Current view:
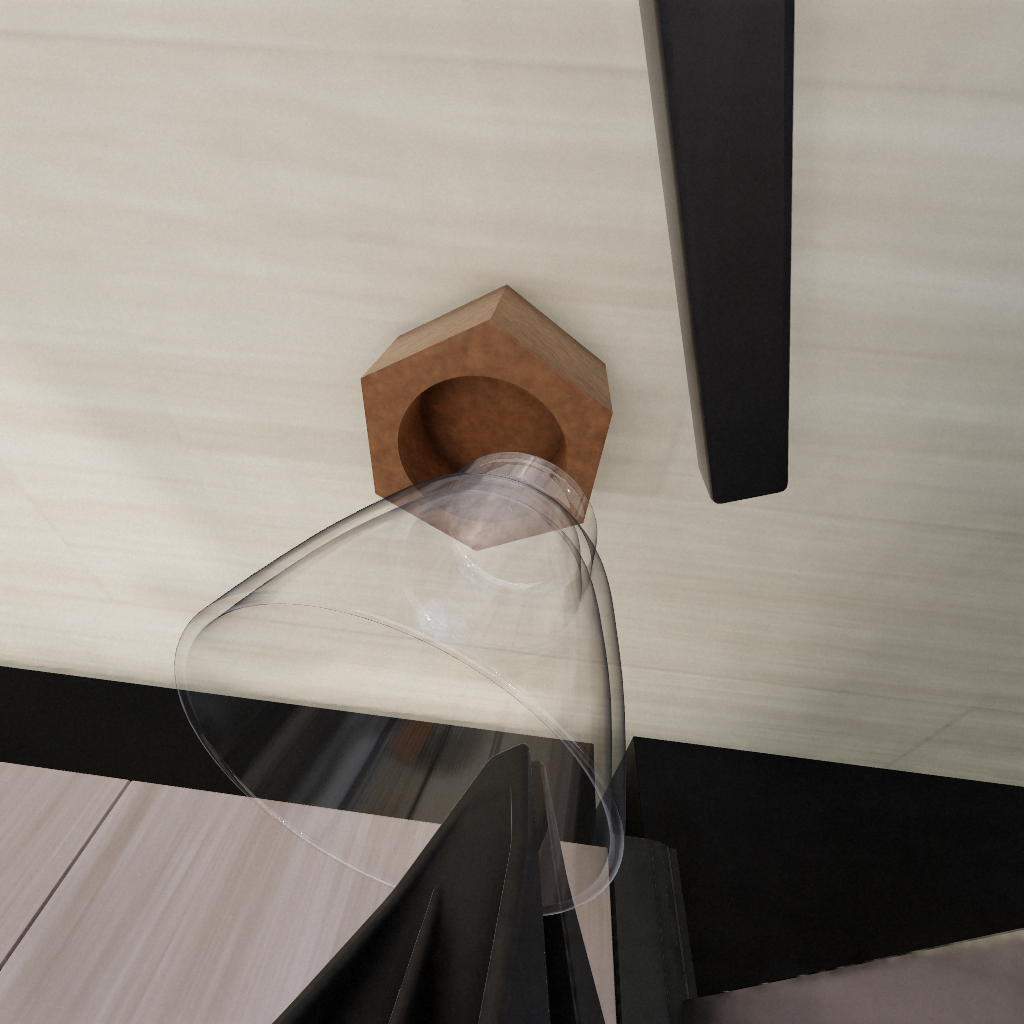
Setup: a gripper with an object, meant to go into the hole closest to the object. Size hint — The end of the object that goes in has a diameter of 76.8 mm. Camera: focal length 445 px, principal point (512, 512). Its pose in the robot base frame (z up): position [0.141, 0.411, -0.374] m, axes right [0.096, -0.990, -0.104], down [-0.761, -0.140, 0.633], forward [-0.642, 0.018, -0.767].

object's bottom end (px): (517, 524)
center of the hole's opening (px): (481, 458)
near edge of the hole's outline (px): (495, 378)
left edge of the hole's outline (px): (397, 439)
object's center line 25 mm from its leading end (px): (498, 560)
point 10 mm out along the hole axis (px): (478, 470)
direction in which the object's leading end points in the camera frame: [0.27, -0.47, 0.84]
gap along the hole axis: 41.4 mm
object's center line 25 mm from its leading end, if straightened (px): (511, 571)
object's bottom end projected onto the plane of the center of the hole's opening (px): (526, 465)
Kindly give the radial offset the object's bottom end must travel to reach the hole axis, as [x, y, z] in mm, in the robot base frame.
[0.9, 20.8, 0.0]
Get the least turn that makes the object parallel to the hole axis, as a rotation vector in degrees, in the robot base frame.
[11, -9, 0]
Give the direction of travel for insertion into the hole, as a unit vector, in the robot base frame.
[0.00, 0.00, -1.00]
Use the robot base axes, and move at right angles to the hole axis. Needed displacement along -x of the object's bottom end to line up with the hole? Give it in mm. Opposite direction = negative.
-0.9
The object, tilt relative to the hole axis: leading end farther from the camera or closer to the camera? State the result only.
farther
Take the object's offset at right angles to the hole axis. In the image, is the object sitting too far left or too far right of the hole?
Right
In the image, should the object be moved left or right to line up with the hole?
Left
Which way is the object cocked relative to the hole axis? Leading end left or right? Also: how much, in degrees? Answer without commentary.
12° right
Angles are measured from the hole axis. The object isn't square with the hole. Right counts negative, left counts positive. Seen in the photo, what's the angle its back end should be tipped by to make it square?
-12°
